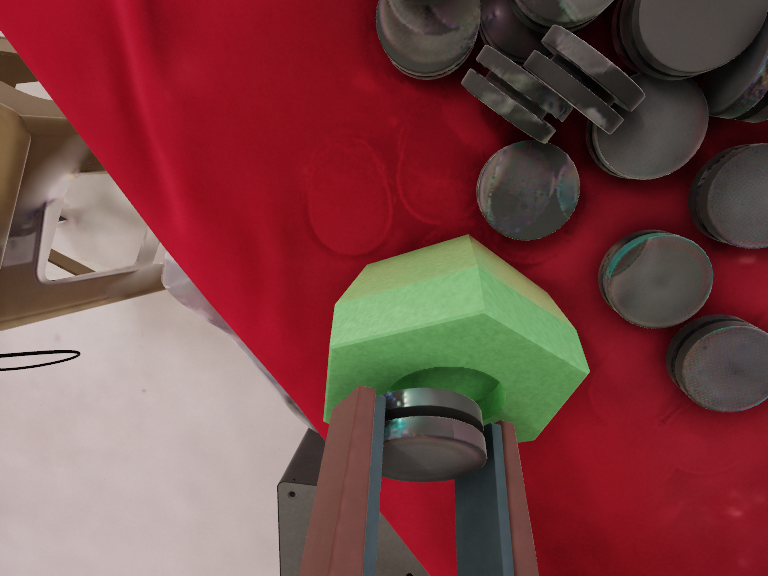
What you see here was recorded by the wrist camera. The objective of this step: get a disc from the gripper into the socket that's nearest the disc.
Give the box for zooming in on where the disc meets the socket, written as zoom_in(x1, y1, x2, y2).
zoom_in(250, 256, 570, 576)
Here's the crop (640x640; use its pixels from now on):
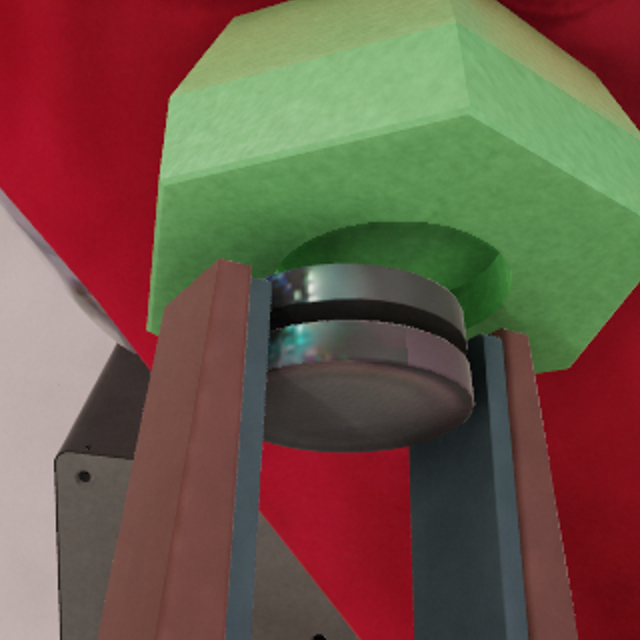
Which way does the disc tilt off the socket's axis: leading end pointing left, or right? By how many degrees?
0°
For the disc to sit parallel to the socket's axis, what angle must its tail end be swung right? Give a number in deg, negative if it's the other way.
0
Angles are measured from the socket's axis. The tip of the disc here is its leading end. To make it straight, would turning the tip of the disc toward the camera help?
No
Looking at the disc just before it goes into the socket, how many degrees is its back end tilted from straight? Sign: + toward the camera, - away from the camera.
-3°
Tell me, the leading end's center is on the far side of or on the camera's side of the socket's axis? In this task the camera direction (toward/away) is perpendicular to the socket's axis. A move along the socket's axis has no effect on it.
Camera's side
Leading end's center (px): (342, 319)
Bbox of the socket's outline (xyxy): [272, 221, 511, 344]
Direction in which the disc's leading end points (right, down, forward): [0.02, -0.76, 0.65]
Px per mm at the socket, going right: 6.7
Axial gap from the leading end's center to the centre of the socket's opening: 8.1 mm
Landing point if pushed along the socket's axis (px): (341, 269)
